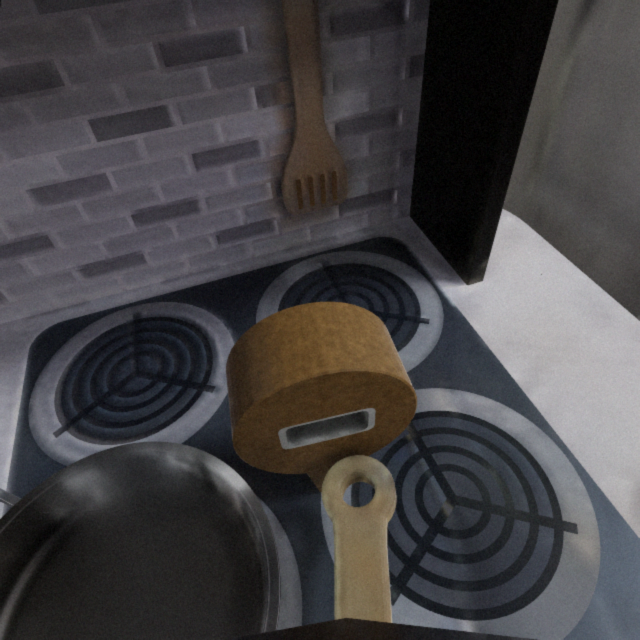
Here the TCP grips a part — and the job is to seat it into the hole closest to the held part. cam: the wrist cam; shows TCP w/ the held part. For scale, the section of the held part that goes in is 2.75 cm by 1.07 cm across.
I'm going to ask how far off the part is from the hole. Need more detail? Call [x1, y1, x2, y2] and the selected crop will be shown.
[200, 290, 550, 640]
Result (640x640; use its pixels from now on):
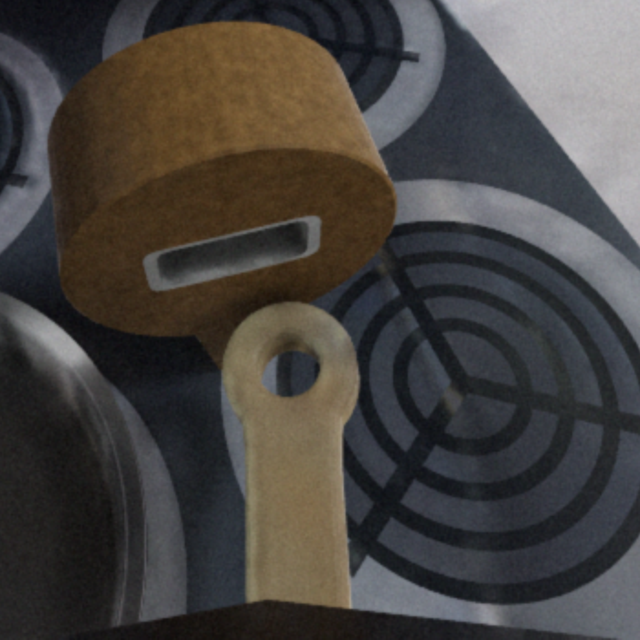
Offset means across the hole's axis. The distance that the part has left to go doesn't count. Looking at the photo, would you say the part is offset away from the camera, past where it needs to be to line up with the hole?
Yes
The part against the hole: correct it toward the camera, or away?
toward the camera
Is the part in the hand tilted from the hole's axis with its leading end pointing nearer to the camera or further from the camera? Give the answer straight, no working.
further
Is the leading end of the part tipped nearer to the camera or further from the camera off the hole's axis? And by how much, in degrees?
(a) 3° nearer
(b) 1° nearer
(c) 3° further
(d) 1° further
c
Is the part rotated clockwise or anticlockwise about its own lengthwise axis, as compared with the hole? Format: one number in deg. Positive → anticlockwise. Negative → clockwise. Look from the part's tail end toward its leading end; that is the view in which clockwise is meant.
+7
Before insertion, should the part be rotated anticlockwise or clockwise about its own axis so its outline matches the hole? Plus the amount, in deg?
7° clockwise
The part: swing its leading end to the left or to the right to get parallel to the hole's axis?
left
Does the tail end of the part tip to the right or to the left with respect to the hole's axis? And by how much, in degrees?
14° left
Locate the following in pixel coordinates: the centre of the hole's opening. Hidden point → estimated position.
(234, 254)
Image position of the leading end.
(289, 309)
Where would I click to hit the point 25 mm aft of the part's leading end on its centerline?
(293, 429)
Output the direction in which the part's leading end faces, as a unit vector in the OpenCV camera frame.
[0.03, -0.72, 0.69]
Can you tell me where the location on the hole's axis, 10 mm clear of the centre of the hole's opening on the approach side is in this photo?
(246, 300)
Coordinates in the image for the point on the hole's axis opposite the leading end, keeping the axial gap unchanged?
(239, 274)
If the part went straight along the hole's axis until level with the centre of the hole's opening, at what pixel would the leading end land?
(283, 291)
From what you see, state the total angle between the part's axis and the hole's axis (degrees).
14
